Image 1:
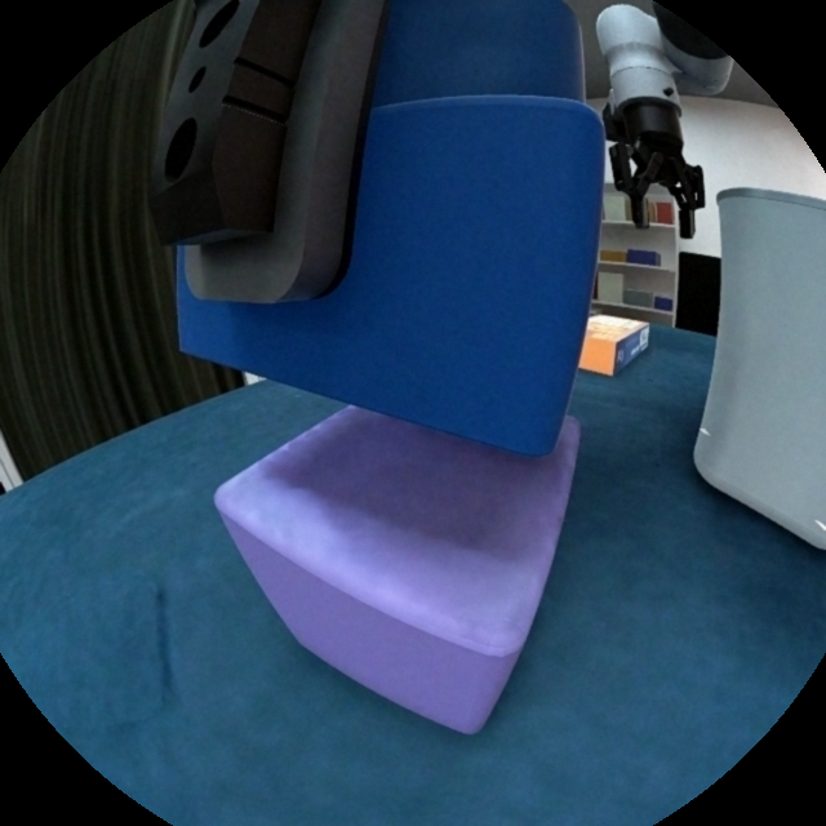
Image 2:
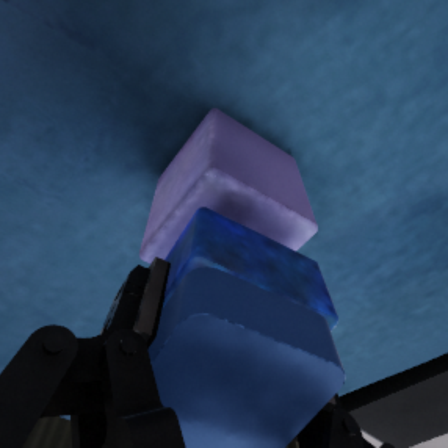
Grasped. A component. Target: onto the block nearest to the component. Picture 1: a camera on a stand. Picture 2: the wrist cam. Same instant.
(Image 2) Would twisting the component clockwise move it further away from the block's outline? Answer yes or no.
No

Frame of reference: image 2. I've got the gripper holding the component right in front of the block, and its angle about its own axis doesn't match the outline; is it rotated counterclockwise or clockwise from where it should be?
It's rotated 4.4° counterclockwise from where it should be.

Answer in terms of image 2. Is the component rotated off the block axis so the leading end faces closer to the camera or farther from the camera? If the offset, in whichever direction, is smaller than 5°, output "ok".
Farther

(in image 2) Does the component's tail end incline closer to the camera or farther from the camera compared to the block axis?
Closer
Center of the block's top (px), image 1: [412, 452]
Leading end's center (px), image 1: [400, 345]
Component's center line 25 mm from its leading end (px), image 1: [413, 220]
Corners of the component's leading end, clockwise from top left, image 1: [174, 351], [360, 315], [563, 354], [554, 467]
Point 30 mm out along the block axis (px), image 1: [399, 317]
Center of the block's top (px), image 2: [228, 246]
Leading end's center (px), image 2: [226, 286]
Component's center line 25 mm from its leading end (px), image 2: [227, 331]
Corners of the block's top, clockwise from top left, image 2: [210, 171], [319, 231], [242, 302], [137, 260]
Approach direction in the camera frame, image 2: [-0.08, -0.51, 0.86]
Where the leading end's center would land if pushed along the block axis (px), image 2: [226, 246]
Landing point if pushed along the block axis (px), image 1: [410, 449]
